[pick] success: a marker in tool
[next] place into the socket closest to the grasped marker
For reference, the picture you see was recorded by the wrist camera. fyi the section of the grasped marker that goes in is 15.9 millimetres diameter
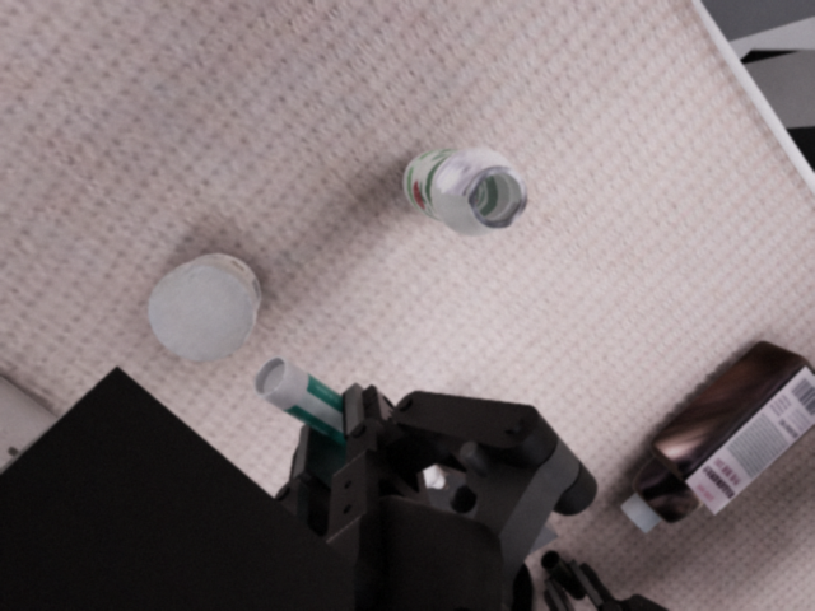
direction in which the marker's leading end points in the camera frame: [0.53, 0.54, 0.65]
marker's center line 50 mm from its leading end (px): (393, 453)
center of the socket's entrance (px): (462, 497)
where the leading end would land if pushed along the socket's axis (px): (463, 498)
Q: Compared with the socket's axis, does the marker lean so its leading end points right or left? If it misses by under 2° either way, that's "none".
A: right
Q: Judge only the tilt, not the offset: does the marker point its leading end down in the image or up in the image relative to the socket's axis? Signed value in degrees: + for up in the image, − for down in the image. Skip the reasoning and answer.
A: -1
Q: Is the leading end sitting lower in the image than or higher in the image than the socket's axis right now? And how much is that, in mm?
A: lower, 0.4 mm
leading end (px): (446, 487)
